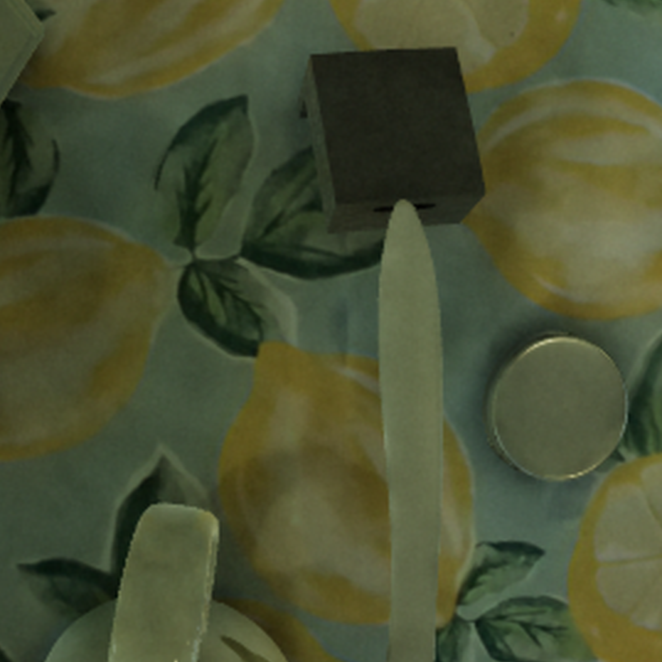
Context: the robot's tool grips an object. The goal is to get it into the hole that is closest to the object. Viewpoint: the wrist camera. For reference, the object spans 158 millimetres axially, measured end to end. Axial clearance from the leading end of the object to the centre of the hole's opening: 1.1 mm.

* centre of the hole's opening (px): (403, 207)
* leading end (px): (403, 199)
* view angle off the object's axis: 74°
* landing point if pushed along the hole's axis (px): (402, 194)
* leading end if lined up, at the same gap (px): (404, 212)

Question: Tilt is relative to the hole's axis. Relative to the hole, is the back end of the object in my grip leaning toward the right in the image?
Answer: No

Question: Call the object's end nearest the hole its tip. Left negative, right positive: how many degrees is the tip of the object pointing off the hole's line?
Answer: 6°

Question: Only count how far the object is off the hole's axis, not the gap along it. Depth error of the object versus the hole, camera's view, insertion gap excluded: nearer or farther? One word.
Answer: nearer

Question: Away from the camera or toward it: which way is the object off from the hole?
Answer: toward
